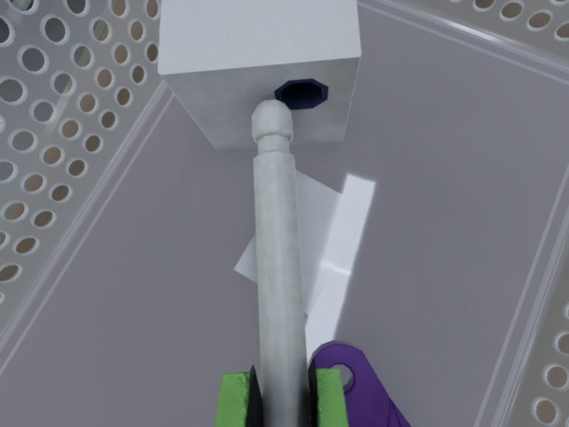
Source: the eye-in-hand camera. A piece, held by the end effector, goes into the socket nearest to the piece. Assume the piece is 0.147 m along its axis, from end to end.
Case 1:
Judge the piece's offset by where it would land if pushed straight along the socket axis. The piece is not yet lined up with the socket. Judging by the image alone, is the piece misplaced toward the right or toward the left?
Toward the left

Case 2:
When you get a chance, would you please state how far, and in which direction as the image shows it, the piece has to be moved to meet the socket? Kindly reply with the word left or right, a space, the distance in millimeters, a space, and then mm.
right 9.6 mm

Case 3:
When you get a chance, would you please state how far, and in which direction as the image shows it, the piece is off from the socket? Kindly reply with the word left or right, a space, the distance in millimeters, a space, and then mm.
left 9.6 mm

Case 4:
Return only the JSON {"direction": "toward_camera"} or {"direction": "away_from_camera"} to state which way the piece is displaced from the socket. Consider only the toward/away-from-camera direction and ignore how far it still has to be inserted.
{"direction": "toward_camera"}

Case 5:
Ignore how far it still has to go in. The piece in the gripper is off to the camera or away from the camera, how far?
To the camera, 3.2 mm.

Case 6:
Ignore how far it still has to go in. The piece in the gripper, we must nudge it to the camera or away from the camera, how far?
Away from the camera, 3.2 mm.
